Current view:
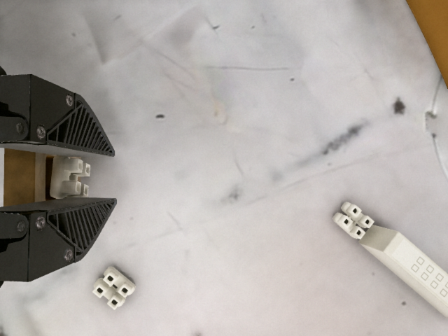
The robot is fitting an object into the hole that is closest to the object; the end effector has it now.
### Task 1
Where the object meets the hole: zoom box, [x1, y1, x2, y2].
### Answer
[20, 130, 120, 230]
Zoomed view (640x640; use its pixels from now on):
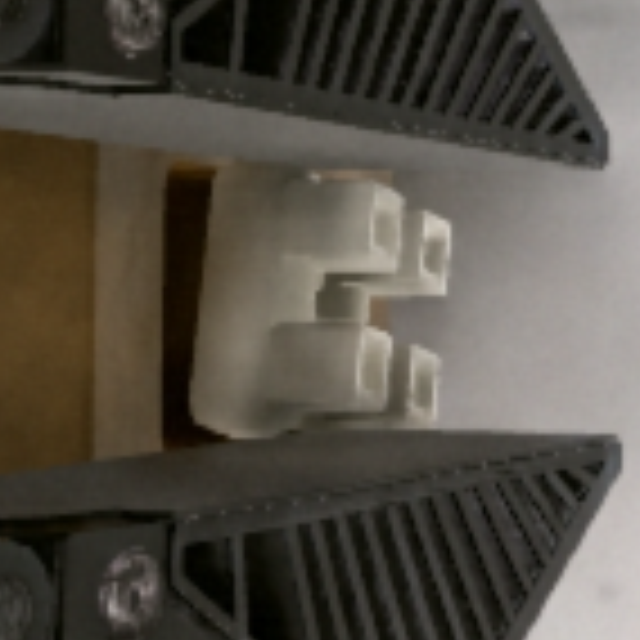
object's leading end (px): [241, 309]
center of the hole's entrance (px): [208, 311]
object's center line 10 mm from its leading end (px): [358, 308]
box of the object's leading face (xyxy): [175, 157, 300, 452]
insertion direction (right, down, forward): [-0.99, -0.01, -0.11]
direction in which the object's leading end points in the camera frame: [-1.00, 0.01, 0.02]
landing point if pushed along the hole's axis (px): [195, 309]
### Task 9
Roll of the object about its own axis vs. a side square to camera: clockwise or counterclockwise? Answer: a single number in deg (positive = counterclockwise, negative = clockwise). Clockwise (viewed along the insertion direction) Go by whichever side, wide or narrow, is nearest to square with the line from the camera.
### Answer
-11
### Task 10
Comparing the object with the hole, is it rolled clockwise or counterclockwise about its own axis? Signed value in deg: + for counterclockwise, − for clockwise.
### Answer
-12
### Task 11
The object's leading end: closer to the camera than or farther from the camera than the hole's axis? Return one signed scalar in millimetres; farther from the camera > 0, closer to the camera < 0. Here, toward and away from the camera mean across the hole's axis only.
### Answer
-3
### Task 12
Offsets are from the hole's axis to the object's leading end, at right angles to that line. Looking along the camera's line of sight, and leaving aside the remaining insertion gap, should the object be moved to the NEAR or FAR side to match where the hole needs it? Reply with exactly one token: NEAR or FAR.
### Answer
FAR
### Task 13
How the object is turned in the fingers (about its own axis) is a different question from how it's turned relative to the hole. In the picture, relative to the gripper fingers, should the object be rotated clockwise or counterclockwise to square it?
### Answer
It should be rotated counterclockwise.
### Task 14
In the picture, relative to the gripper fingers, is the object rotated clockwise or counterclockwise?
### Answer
It's rotated clockwise.
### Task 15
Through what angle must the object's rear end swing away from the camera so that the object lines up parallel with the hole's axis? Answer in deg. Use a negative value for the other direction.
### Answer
8
